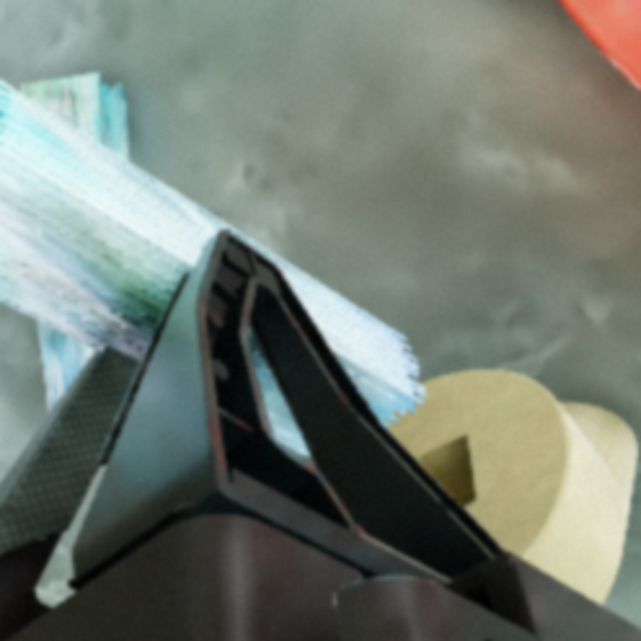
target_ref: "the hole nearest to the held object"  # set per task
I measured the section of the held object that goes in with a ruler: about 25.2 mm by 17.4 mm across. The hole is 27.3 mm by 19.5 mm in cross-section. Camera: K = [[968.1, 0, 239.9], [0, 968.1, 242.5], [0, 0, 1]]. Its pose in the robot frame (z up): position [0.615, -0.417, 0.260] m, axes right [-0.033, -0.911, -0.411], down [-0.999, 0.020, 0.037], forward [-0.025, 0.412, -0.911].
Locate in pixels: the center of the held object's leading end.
x=373, y=406

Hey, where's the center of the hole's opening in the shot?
x=413, y=492

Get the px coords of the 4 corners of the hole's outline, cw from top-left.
x=357, y=486, x=466, y=433, x=478, y=500, x=358, y=555

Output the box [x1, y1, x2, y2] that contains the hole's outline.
[357, 433, 478, 555]

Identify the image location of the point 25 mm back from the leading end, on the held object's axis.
x=285, y=357

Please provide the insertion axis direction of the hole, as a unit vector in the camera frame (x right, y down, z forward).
[0.61, 0.72, 0.34]

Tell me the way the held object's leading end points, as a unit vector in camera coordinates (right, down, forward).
[0.72, 0.46, 0.52]

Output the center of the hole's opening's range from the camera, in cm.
20.7 cm

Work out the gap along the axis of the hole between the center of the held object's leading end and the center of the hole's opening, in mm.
19.8

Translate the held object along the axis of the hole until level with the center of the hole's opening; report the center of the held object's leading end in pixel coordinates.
x=427, y=470

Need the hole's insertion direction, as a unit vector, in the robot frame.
[-0.75, -0.40, -0.53]

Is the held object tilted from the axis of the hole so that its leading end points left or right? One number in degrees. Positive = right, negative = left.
+15

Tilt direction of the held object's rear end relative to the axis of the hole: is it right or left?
left

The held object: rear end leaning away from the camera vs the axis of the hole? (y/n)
no

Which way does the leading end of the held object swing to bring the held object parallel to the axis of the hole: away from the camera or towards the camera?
towards

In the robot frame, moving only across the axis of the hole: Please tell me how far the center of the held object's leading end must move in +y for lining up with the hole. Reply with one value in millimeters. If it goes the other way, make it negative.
+2.0

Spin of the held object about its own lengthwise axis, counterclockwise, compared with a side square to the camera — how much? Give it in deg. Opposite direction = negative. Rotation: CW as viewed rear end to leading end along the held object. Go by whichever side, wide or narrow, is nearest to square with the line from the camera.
-36

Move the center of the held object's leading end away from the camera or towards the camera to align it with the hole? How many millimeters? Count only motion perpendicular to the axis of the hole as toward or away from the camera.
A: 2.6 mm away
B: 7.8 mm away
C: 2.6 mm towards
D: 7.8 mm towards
C

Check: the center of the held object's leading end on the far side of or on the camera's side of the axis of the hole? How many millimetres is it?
2.6 mm to the far side

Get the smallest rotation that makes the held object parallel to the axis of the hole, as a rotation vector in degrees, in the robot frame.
[-4, 18, -7]

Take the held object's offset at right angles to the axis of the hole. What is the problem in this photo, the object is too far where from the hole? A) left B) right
B

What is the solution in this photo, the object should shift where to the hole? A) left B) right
A

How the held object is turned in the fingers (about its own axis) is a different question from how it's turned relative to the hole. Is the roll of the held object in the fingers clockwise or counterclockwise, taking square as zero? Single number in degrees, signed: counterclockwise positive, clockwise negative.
0
